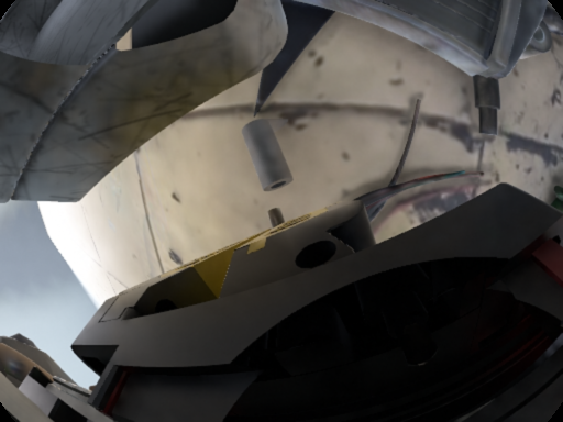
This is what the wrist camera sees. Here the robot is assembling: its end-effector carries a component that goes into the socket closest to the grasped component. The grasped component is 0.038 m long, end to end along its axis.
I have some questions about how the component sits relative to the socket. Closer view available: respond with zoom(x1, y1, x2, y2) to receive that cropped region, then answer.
zoom(220, 140, 330, 250)
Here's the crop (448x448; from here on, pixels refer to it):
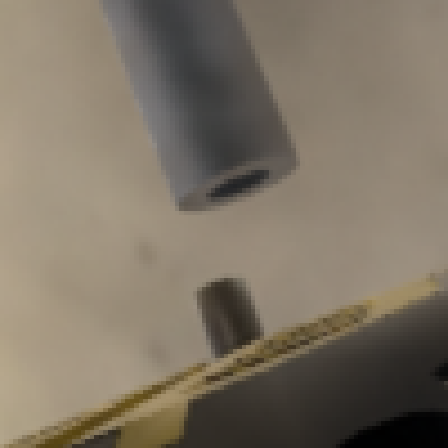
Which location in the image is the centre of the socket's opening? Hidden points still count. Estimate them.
(238, 184)
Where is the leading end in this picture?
(219, 289)
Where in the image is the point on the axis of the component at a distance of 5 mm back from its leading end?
(232, 328)
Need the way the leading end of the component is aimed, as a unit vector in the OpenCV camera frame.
[-0.31, -0.90, 0.30]
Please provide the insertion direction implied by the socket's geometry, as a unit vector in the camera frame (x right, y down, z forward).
[-0.36, -0.92, 0.14]
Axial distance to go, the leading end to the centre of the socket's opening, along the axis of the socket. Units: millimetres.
11 mm
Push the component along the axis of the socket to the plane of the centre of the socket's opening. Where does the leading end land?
(187, 204)
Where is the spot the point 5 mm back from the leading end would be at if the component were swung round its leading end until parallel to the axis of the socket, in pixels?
(234, 329)
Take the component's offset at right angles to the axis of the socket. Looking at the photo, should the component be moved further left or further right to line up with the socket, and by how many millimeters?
Further right, 6 mm
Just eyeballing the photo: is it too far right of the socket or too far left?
It's too far left.
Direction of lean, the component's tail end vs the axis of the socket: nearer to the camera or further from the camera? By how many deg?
nearer, 9.3°
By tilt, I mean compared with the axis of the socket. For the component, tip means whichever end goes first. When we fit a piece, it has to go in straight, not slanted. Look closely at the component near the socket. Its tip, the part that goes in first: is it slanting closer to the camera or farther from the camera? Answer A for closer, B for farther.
B
